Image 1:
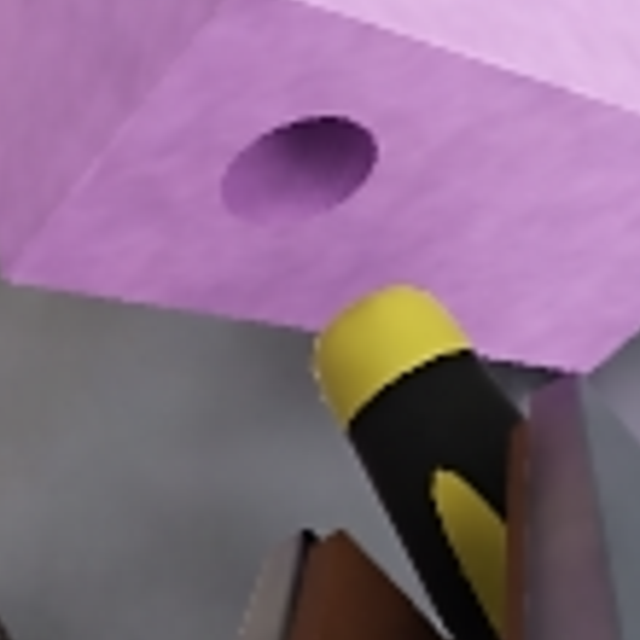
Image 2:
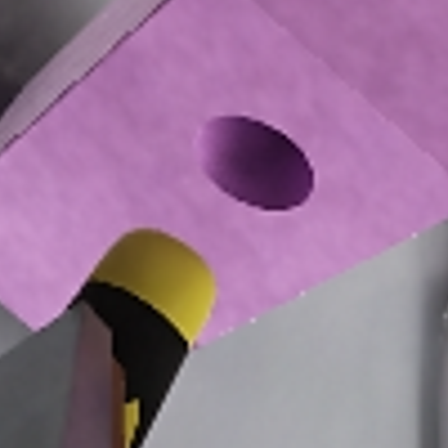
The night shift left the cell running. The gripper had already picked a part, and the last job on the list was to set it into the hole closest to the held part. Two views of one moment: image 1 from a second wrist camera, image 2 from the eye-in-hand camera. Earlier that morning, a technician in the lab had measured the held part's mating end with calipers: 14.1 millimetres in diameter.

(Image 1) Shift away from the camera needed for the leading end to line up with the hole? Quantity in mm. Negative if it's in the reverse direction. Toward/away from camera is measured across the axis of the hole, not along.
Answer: -3.6
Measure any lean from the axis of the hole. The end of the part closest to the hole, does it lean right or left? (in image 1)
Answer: It leans left.
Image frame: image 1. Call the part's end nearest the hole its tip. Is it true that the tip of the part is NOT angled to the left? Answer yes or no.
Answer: no
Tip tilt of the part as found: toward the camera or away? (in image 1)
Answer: As found, the tip is tilted 10° toward the camera.
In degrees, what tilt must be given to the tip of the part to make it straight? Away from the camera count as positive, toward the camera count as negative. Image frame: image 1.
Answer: +10°
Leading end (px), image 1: x=358, y=311
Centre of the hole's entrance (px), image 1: x=299, y=173
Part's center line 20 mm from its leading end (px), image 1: x=477, y=497
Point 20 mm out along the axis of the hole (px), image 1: x=370, y=347
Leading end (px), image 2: x=178, y=248
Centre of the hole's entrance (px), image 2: x=253, y=164
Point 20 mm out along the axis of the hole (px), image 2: x=185, y=291
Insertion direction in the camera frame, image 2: [0.41, -0.57, 0.71]
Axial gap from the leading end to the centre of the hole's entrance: 14.2 mm
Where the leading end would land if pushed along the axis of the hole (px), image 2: x=226, y=162
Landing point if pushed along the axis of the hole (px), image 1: x=310, y=192
